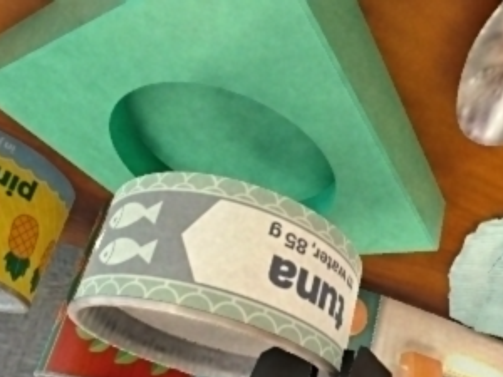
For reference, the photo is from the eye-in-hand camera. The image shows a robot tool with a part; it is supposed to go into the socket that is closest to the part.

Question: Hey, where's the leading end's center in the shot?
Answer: (237, 249)
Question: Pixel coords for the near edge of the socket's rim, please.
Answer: (242, 94)
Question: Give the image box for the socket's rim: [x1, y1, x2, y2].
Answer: [109, 82, 336, 232]
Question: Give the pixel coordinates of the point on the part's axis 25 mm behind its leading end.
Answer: (211, 338)
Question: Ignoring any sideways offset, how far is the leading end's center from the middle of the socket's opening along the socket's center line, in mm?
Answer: 26.1 mm
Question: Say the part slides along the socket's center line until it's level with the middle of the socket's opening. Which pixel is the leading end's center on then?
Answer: (262, 166)
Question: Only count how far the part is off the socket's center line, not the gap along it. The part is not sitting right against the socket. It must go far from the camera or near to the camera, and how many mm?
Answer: Far from the camera, by 9.8 mm.
